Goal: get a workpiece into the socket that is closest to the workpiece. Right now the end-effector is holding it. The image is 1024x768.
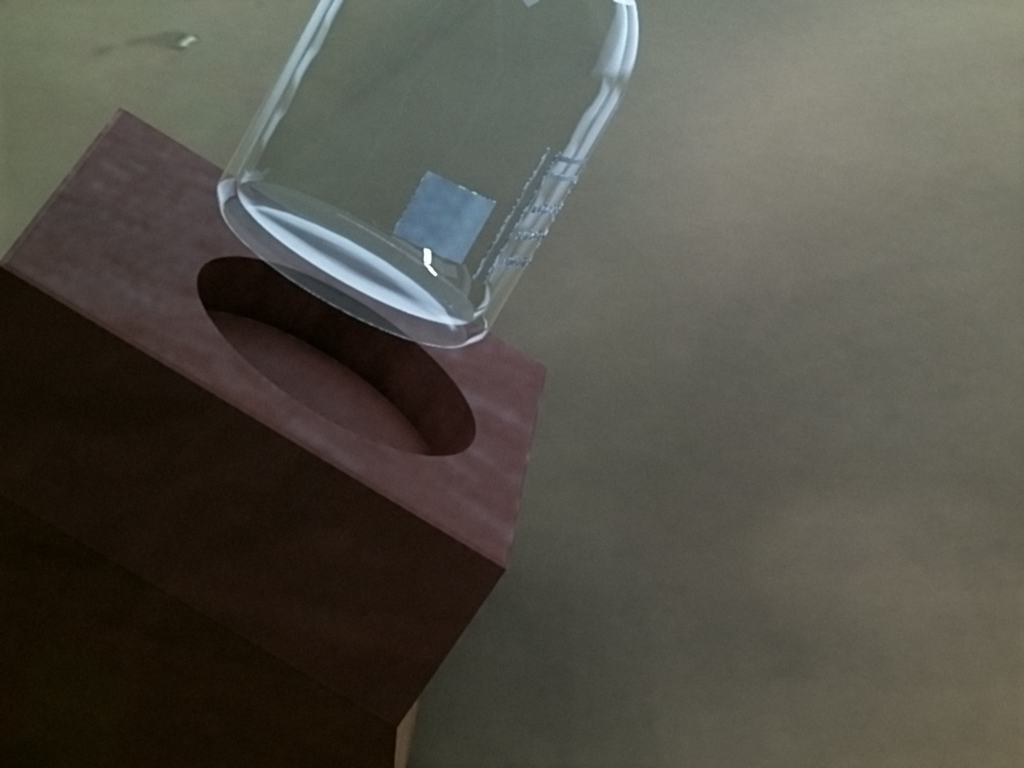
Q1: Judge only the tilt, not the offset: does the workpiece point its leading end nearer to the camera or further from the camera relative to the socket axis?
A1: nearer
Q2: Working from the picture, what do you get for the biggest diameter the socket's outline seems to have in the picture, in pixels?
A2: 323 px
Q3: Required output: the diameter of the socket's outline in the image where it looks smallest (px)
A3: 117 px
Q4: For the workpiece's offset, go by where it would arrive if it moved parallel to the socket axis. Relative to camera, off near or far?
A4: Far
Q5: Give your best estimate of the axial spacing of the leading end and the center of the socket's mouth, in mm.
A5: 5.2 mm
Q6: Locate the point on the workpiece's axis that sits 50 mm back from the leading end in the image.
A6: (478, 36)
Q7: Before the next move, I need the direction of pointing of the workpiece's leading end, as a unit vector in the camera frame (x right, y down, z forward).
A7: [-0.49, 0.84, 0.24]
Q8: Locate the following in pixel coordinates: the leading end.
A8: (344, 273)
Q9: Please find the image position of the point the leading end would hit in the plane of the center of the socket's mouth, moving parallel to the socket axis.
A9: (330, 295)
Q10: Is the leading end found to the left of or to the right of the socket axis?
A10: left
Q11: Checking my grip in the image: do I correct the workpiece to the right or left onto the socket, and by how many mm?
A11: Right, 6.9 mm
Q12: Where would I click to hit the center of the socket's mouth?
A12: (338, 354)
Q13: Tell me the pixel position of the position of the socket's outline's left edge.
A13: (201, 267)
